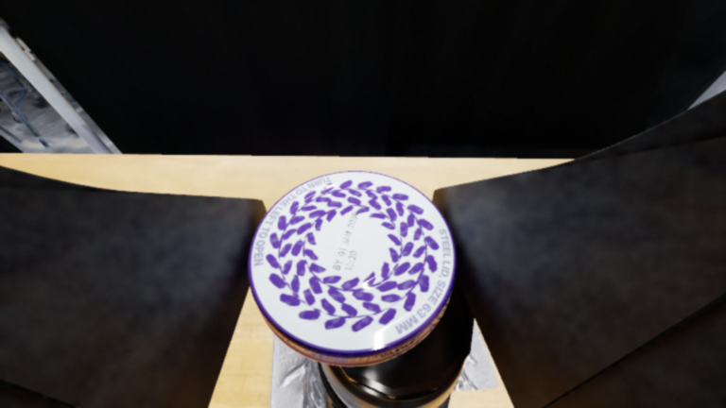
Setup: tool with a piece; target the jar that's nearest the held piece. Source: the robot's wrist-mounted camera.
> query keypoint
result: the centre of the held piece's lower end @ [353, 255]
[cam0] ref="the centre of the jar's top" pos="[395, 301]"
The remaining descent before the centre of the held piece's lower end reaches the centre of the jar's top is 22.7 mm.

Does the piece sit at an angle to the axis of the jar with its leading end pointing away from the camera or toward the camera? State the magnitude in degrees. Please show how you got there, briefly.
Leading end at [353, 255]
10 mm back along its center line: [352, 239]
If it were straight, that would be at [352, 240]
The difference has a component of 0.3 px away from the camera
At about 2.75 px/mm, that's 0.3 / 2.75 = 0.1 mm
Its top leans asin(0.1 / 10) = 1° that way, so its leading end points toward the camera
Answer: 1 deg toward
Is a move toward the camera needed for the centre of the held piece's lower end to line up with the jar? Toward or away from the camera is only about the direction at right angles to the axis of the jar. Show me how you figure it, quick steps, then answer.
Leading end at [353, 255], jar at [395, 301]
Gap along the axis ≈ 22.7 mm
Pushed straight on, it lands at [355, 282]
Its miss has a component of 16.4 px away from the camera
Scale that way ≈ 2.46 px/mm
Offset = 16.4 / 2.46 = 6.7 mm
Answer: Yes
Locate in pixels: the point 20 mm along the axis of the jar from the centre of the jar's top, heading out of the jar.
[400, 281]
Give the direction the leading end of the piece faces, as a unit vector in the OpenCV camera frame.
[0.01, 0.63, 0.77]
